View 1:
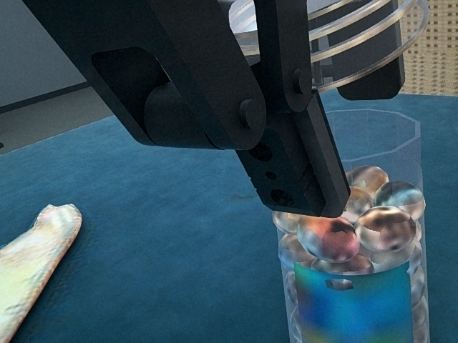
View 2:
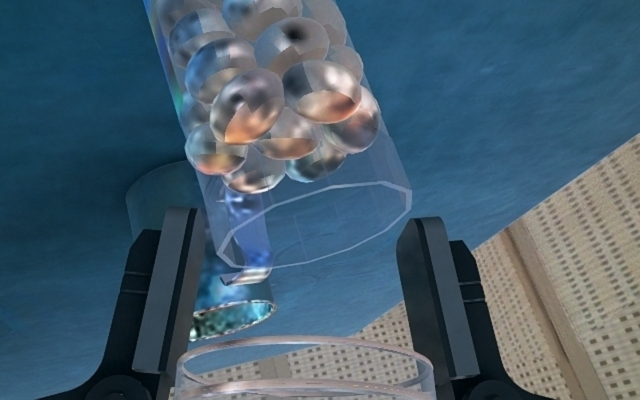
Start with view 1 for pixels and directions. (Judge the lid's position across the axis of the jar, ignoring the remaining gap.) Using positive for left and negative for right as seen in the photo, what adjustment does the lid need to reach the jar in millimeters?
-3 mm
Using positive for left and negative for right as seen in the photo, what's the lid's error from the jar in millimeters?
+3 mm
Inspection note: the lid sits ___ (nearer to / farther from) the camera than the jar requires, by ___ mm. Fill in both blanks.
Nearer to, 11 mm
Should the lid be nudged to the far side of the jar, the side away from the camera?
Yes
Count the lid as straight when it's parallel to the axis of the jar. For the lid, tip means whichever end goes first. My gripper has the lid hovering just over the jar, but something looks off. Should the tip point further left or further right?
Further left.
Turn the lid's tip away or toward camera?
toward
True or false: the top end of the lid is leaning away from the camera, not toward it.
False
